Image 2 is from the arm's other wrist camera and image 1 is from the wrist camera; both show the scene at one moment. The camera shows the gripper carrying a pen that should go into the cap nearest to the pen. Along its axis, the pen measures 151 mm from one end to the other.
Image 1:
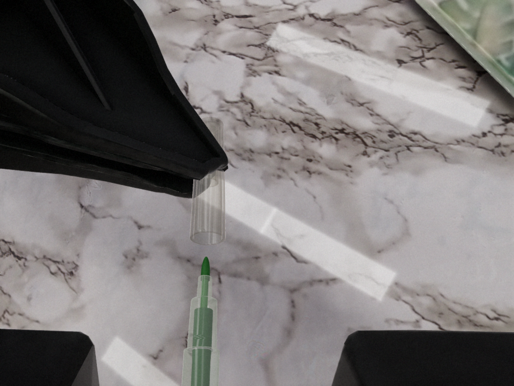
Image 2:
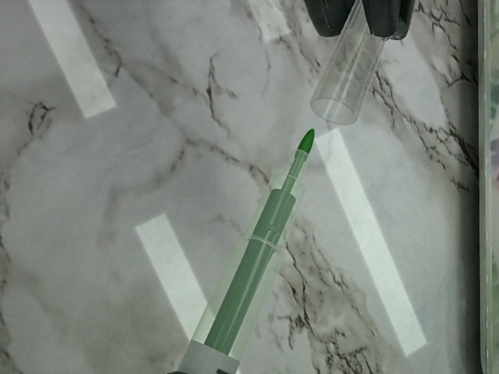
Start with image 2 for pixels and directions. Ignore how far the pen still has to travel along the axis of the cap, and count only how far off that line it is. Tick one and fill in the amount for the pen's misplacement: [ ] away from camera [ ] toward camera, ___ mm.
Away from camera, 2.0 mm
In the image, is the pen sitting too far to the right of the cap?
No
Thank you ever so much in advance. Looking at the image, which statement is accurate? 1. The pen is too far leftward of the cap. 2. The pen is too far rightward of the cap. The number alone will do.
1
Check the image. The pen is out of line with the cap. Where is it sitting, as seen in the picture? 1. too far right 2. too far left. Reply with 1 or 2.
2
